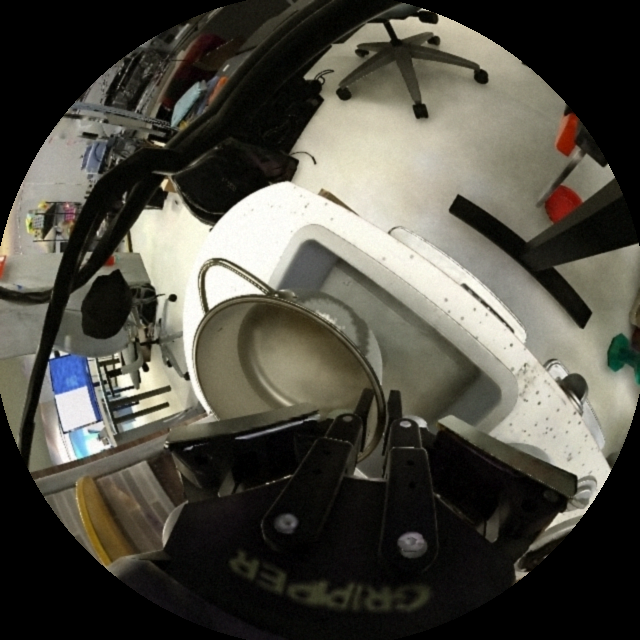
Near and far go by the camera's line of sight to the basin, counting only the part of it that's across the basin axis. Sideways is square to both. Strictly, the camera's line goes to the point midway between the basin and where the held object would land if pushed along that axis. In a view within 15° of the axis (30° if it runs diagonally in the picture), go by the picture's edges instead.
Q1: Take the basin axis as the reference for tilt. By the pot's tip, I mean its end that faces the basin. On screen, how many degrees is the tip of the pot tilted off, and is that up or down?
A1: 16.0°, up

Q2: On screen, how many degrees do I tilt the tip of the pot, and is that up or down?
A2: 16.0°, down

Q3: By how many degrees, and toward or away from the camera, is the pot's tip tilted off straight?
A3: 2.6 degrees, away from the camera.

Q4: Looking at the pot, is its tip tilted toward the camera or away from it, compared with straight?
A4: away

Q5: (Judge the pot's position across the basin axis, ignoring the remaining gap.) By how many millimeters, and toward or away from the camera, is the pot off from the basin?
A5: 6.4 mm away from the camera.

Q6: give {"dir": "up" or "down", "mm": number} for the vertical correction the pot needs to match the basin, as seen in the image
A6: {"dir": "down", "mm": 31.1}
